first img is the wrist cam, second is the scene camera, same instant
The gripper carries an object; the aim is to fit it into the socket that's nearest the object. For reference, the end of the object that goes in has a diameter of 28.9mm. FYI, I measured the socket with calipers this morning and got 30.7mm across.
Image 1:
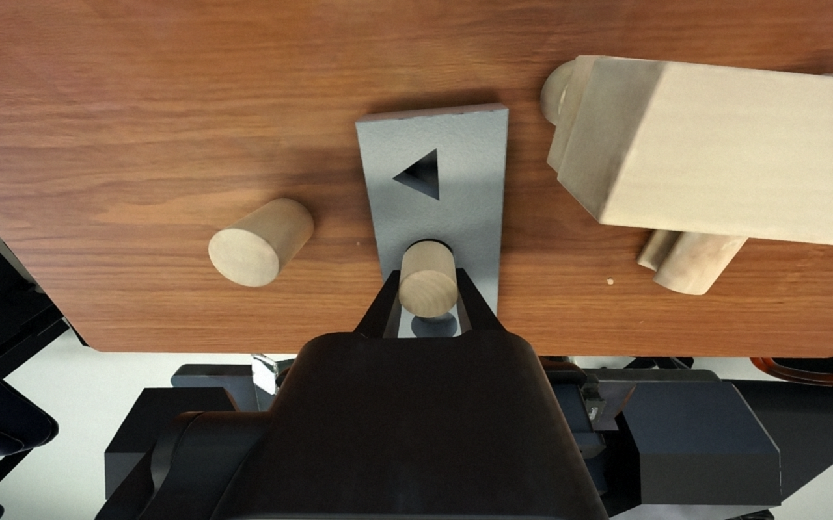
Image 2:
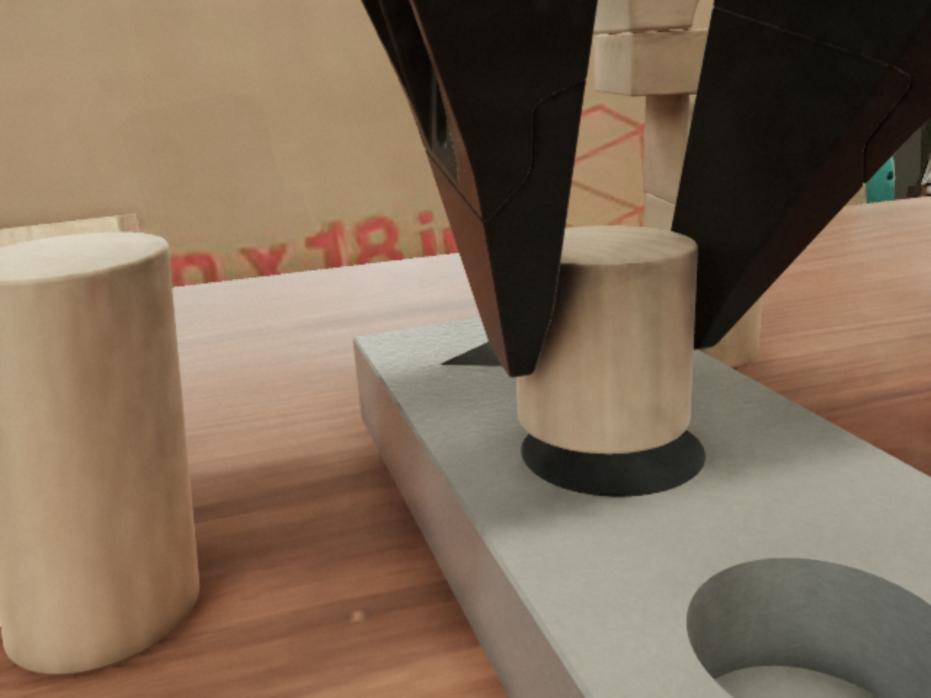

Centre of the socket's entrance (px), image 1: x=429, y=262
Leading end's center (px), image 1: x=428, y=263
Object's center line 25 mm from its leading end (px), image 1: x=428, y=290
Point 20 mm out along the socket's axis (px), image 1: x=428, y=282
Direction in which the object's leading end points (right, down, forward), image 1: [0.03, -0.53, 0.85]
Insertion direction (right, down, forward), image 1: [0.04, -0.54, 0.84]
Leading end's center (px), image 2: x=602, y=416
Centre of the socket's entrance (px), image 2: x=611, y=449
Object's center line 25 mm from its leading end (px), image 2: x=604, y=273
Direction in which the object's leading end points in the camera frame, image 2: [0.04, 0.94, 0.34]
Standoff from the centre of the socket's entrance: 5 mm
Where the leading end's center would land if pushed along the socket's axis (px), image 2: x=602, y=443
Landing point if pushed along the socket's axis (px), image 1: x=428, y=258
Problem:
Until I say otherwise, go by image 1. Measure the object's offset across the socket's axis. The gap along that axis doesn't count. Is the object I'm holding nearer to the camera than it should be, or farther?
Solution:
It's nearer than it should be.
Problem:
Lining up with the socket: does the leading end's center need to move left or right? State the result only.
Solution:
Right
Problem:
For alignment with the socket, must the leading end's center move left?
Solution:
No
